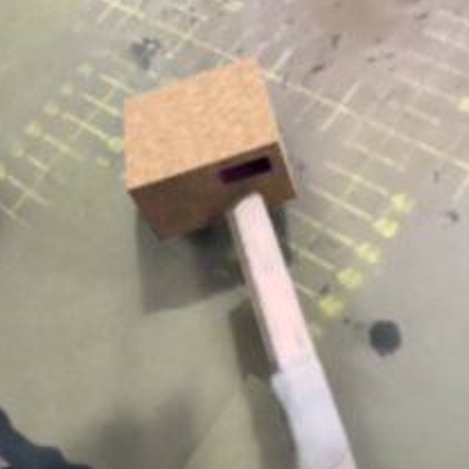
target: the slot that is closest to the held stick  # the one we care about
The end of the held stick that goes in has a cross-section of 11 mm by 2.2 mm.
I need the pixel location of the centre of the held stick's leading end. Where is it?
(241, 198)

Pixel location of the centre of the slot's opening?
(245, 170)

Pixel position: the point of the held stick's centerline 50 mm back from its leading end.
(290, 351)

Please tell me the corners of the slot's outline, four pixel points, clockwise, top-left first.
(218, 171), (267, 156), (272, 169), (224, 184)

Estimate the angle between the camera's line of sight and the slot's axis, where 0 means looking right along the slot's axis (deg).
41°

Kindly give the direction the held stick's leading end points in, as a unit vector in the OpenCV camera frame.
[-0.27, -0.77, 0.58]

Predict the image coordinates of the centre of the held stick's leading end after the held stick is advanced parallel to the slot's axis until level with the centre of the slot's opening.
(239, 185)

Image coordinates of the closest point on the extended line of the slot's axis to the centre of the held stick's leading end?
(248, 183)

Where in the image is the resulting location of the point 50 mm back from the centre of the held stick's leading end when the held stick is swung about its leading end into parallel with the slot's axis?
(270, 347)

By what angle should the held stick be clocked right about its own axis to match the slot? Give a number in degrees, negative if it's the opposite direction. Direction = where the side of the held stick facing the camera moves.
14

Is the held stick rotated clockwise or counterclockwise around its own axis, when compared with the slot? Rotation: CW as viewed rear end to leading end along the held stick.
counterclockwise

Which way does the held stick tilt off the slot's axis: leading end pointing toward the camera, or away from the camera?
toward

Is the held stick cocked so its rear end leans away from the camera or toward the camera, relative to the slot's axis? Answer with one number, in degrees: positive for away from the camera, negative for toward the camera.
4

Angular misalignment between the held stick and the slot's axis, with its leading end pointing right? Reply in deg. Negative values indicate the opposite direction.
-5

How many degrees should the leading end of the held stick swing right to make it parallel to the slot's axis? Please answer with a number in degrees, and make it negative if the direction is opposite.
5

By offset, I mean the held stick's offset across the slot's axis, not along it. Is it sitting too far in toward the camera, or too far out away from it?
Too far out away from it

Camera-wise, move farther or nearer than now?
Nearer
